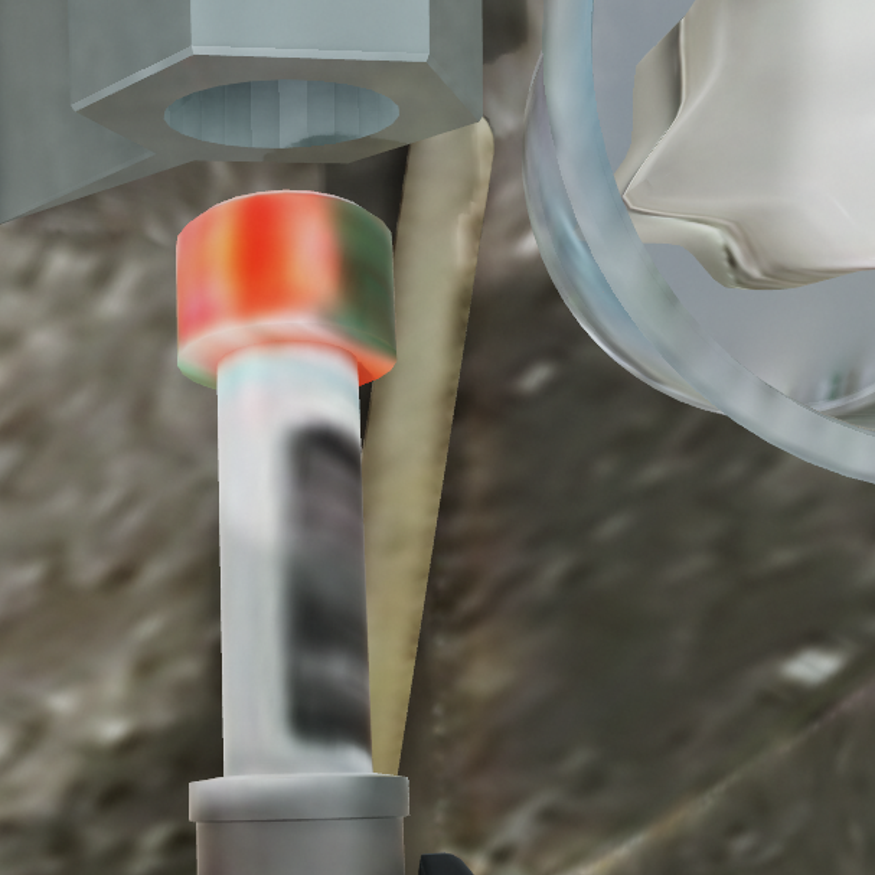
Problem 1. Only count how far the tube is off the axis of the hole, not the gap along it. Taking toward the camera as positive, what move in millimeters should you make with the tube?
-6.2 mm
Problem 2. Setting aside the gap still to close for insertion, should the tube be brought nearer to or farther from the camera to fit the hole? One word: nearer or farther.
farther
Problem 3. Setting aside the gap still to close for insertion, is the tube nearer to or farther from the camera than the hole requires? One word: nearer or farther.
nearer
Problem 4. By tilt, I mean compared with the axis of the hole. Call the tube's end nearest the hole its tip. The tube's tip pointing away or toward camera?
away
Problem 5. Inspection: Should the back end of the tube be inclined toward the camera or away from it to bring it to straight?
The back end should be inclined 14° away from the camera.
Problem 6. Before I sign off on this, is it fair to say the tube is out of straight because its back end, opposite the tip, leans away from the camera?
No
